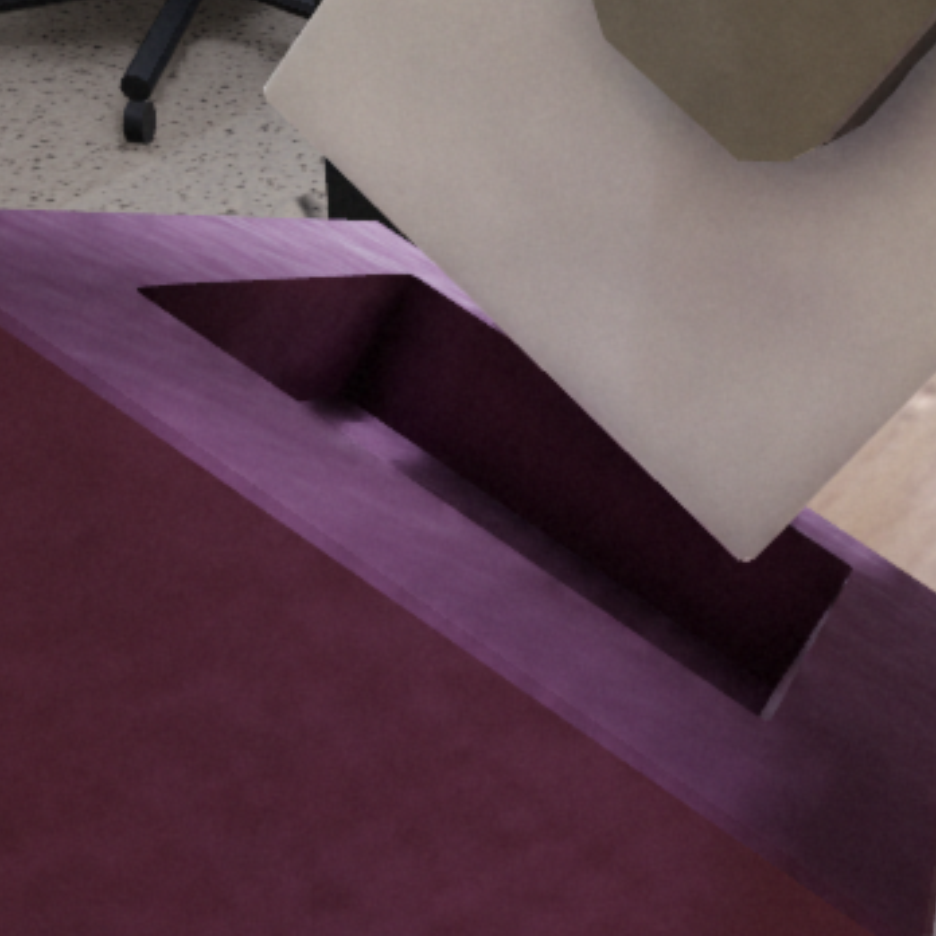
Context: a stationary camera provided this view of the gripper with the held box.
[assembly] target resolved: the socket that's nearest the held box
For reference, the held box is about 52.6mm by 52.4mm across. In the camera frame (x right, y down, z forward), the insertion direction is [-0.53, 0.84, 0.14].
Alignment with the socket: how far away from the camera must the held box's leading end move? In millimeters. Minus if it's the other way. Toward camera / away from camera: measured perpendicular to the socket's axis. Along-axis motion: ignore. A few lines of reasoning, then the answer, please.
Leading end at (627, 262), socket at (551, 450)
Gap along the axis ≈ 16.5 mm
Pushed straight in, it lands at (533, 414)
Its miss has a component of 21.8 px farther from the camera
Scale that way ≈ 2.81 px/mm
Offset = 21.8 / 2.81 = 7.8 mm
Answer: -7.8
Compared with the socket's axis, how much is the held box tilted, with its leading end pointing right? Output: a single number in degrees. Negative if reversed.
-8
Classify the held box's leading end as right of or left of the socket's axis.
Left
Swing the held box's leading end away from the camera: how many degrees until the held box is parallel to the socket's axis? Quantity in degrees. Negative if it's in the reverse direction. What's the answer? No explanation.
-16
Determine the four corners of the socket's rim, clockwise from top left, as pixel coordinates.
(128, 285), (410, 272), (854, 568), (768, 724)
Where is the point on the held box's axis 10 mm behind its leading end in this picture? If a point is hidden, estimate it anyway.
(694, 182)
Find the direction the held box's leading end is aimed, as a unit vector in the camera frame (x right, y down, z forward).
[-0.61, 0.69, 0.39]
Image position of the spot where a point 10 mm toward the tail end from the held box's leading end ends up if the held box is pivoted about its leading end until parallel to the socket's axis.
(685, 167)
